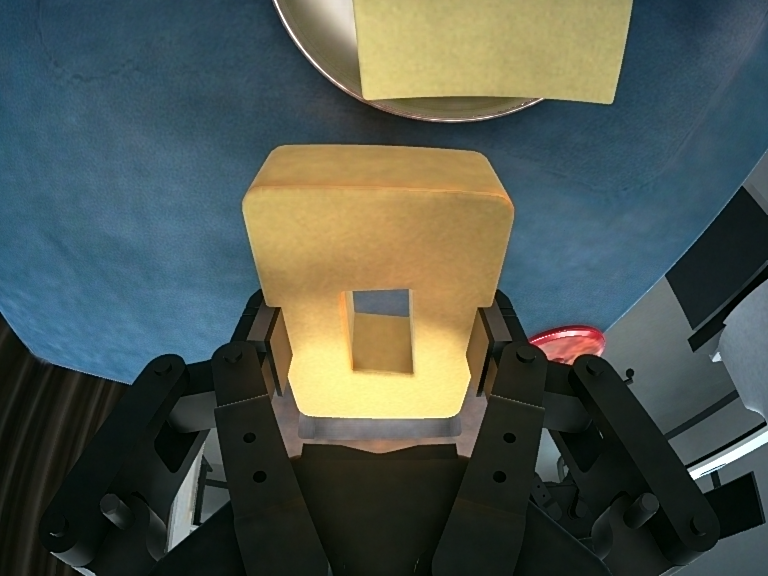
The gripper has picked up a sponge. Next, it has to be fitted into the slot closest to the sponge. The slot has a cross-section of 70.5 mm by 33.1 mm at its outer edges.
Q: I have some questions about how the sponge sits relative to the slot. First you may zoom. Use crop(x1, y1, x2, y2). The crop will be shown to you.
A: crop(120, 110, 560, 550)
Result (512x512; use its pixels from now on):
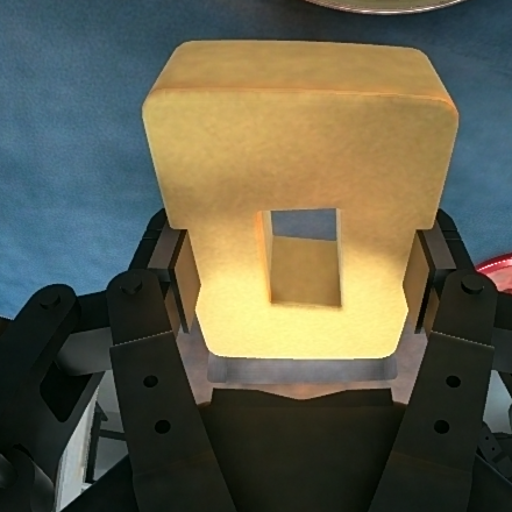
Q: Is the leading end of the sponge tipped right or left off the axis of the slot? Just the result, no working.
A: Left
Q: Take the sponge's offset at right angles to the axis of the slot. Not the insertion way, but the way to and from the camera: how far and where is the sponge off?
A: 5 mm too far from the camera
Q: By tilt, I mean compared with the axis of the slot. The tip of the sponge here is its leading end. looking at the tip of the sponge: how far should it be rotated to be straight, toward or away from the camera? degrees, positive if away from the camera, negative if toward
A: +7°
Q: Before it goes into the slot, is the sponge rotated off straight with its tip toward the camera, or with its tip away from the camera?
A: It's rotated with its tip toward the camera.
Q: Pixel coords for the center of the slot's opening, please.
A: (301, 342)
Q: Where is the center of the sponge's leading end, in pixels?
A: (300, 325)
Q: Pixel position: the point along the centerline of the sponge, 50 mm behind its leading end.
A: (305, 231)
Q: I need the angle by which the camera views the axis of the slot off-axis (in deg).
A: 23°
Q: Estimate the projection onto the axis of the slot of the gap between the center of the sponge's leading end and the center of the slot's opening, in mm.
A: 5 mm
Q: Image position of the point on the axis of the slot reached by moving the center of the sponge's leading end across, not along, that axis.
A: (300, 337)
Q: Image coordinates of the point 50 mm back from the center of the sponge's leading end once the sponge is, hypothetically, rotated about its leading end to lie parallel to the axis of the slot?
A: (291, 250)
